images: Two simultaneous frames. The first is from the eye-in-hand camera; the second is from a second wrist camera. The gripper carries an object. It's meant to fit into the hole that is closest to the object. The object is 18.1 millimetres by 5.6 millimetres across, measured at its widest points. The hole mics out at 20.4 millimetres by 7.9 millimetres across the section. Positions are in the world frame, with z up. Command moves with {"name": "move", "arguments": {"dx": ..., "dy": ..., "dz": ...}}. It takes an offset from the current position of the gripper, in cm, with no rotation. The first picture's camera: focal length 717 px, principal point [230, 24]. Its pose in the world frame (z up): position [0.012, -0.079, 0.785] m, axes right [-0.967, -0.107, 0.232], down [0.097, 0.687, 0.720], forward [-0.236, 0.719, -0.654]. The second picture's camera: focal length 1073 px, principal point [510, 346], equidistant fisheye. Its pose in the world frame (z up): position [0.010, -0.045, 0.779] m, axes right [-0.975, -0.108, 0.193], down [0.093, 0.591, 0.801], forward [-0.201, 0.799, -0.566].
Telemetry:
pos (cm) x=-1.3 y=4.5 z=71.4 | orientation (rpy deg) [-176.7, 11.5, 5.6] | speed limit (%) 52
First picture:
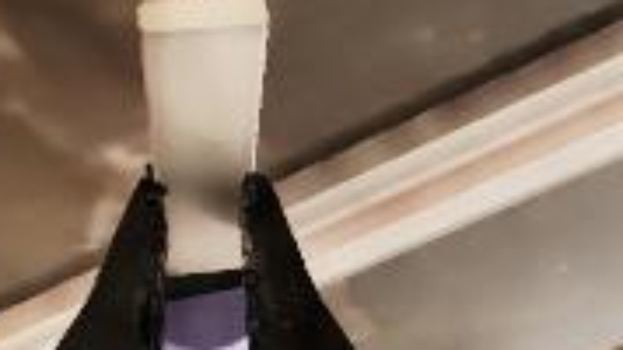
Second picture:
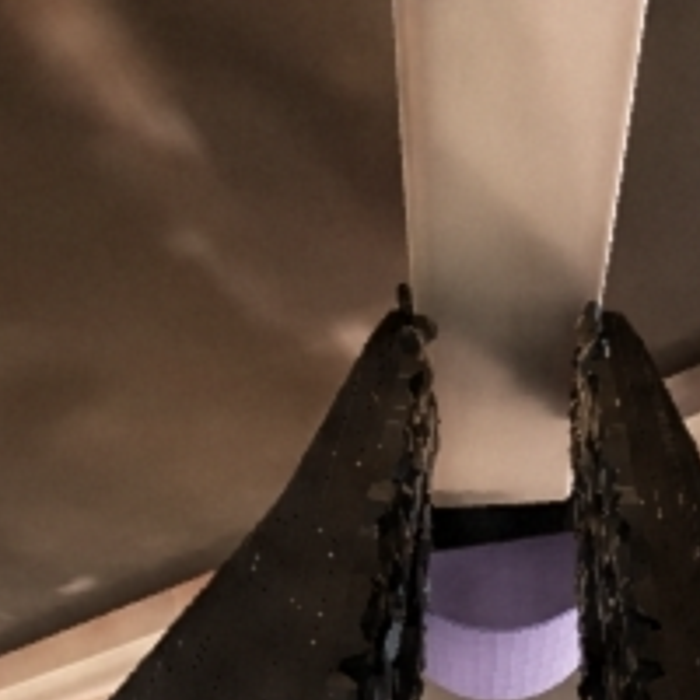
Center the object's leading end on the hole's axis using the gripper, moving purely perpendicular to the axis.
{"name": "move", "arguments": {"dx": 0.0, "dy": 0.0, "dz": 0.0}}
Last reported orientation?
[-176.7, 11.5, 5.6]
